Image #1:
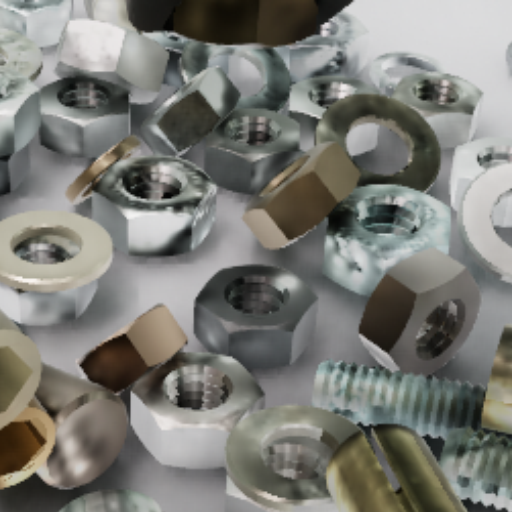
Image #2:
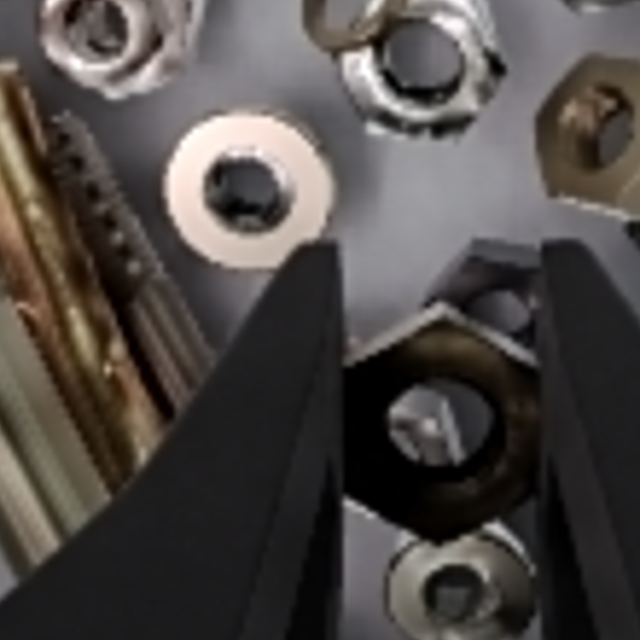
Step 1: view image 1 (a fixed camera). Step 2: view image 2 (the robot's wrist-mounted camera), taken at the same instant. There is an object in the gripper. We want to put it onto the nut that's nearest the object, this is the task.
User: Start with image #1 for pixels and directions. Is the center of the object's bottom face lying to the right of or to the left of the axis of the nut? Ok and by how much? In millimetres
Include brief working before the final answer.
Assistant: Leading end at (233, 32), nut at (257, 294)
Gap along the axis ≈ 29.6 mm
Pushed straight on, it lands at (222, 271)
Its miss has a component of 35.4 px to the left
Scale that way ≈ 8.57 px/mm
Offset = 35.4 / 8.57 = 4.1 mm
So: Left, 4.1 mm
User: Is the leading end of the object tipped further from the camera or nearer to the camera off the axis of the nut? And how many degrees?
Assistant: Nearer, 15°
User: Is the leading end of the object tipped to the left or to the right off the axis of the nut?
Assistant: Left
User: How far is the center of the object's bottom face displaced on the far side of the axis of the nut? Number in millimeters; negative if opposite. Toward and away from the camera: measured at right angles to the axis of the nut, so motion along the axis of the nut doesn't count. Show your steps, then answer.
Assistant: Image #1: leading end at (233, 32), nut at (257, 294)
Image #2: leading end at (439, 413), nut at (497, 326)
Let g be the gap along the axis, d the offset away from image #1's camera, and s the offset to the right in image #1
s ≈ -4.1 mm
In image #1 it looks 26.6 mm out along the axis: 0.81 g + 0.58 d + 0.01 s = 26.6
In image #2 it looks 7.0 mm out along the axis: 0.39 g - 0.91 d + 0.15 s = 7.0
Solving: g = 29.8 mm, d = 4.4 mm
So: 4.4
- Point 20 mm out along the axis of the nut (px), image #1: (267, 139)
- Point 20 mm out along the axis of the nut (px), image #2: (484, 421)
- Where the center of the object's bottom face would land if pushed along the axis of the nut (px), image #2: (466, 272)
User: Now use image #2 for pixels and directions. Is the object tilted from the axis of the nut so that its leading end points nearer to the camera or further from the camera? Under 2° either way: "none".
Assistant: Further
